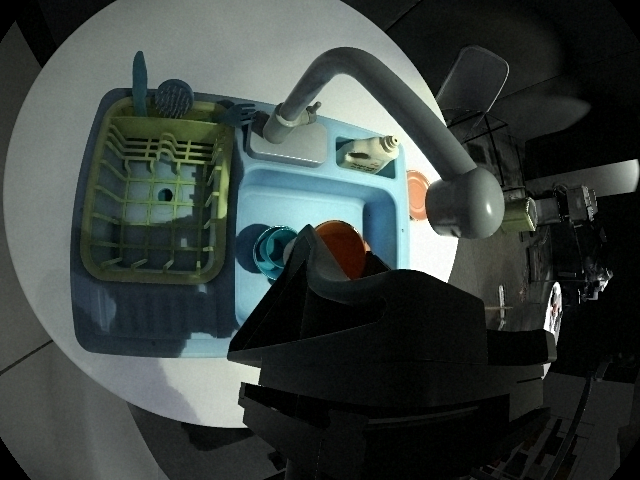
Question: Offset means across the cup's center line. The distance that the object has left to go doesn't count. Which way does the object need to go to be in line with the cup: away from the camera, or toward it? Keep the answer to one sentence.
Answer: It needs to go away from the camera.
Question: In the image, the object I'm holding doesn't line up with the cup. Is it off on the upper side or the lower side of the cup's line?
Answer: lower
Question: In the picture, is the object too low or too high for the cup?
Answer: It's too low in the picture.
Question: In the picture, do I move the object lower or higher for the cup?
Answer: Move it higher in the picture.
